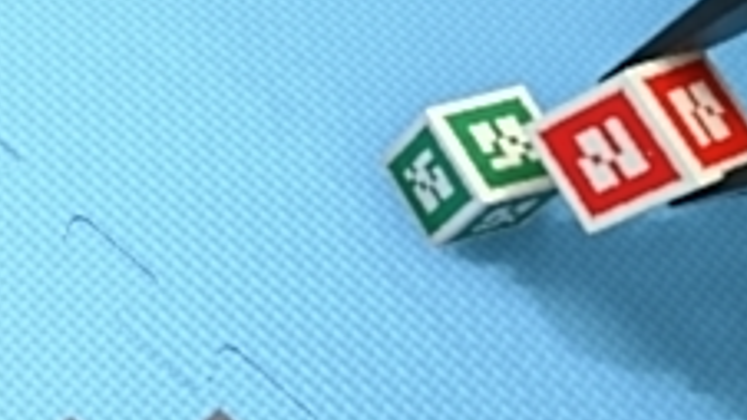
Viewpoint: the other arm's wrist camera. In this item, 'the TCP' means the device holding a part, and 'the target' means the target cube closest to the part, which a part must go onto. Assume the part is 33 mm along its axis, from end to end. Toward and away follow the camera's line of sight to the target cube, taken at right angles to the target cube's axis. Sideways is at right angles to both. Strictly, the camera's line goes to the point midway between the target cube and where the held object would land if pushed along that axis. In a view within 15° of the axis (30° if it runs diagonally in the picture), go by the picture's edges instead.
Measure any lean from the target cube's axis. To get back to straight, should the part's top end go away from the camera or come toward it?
Toward
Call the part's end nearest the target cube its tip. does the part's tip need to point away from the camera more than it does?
yes
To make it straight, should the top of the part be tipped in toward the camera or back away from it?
It should be tipped 11 degrees in toward the camera.
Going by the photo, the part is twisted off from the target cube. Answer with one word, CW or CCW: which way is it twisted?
CCW
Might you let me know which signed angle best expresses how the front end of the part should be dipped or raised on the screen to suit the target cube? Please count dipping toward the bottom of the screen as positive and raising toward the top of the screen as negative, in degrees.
+12°
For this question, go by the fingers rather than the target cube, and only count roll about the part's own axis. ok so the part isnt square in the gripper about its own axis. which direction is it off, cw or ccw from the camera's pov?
ccw
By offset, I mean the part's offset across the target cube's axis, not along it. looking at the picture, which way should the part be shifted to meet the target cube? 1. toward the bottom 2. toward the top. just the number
2
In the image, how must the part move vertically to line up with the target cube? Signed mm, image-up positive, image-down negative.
+19.7 mm
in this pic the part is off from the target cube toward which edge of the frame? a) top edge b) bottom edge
b
